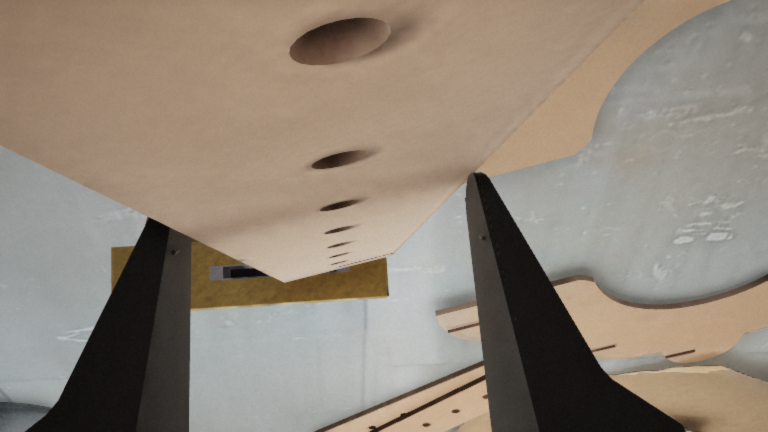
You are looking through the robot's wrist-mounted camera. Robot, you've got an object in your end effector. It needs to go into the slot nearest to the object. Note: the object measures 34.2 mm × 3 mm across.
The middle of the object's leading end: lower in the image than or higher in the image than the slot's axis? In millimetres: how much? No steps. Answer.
1.5 mm higher
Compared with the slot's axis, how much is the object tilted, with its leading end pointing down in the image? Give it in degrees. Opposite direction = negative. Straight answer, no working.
0
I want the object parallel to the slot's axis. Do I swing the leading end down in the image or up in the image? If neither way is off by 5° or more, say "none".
none
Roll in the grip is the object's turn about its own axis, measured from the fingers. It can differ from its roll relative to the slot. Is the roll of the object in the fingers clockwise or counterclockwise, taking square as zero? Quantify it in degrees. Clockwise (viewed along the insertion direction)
11° counterclockwise
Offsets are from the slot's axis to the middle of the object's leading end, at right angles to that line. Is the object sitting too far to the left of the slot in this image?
No
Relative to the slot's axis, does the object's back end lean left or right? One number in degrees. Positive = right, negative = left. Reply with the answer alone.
1
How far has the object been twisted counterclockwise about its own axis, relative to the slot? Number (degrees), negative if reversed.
11
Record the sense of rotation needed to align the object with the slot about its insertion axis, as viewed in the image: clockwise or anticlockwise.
clockwise
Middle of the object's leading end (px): (337, 264)
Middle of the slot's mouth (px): (280, 269)
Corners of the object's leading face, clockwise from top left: (282, 273), (389, 246), (392, 255), (284, 282)
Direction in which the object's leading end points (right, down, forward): [-0.07, 0.14, 0.99]
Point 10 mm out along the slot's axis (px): (276, 266)
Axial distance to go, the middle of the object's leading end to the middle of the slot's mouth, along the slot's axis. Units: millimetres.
Hard to tell from nearly end-on: probably 0 to 8 mm. A side view would settle it.
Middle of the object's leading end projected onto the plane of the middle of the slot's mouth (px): (337, 264)
